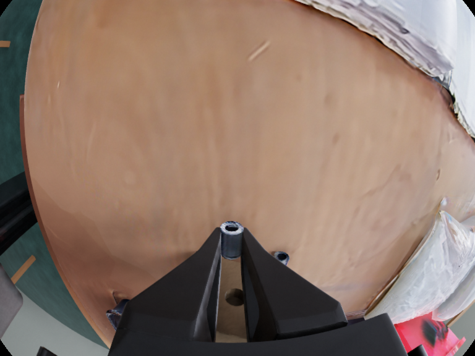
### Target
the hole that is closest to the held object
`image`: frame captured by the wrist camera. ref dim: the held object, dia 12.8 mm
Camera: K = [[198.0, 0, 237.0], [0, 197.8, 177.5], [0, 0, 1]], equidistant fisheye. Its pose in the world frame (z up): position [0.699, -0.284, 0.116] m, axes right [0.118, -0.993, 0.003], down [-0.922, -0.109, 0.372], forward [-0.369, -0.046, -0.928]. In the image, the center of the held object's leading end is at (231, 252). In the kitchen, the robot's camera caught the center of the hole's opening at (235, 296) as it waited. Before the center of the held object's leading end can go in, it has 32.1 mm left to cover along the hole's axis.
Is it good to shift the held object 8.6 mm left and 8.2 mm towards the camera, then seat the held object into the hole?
Not yet. That move goes the wrong way. Swing the held object's back end 6° right, pivoting on its leading end. Shift the held object 8.6 mm right and 8.2 mm towards the camera. Then push it straight in.

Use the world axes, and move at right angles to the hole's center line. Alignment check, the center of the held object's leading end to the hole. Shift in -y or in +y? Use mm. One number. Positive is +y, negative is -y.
-7.3

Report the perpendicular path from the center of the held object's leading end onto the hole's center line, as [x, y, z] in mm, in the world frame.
[-0.2, -7.3, 9.4]

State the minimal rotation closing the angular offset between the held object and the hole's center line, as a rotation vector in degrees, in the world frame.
[0, 0, -6]

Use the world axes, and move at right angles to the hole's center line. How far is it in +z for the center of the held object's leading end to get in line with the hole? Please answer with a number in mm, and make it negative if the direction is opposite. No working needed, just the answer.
9.4

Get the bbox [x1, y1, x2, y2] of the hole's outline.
[224, 288, 246, 306]

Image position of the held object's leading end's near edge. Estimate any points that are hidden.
(229, 260)

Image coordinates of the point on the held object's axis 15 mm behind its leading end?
(231, 232)

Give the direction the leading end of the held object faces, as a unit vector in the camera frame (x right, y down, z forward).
[-0.03, 0.93, 0.36]

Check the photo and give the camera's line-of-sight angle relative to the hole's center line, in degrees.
35°

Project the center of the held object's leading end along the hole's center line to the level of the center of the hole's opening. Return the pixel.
(225, 285)
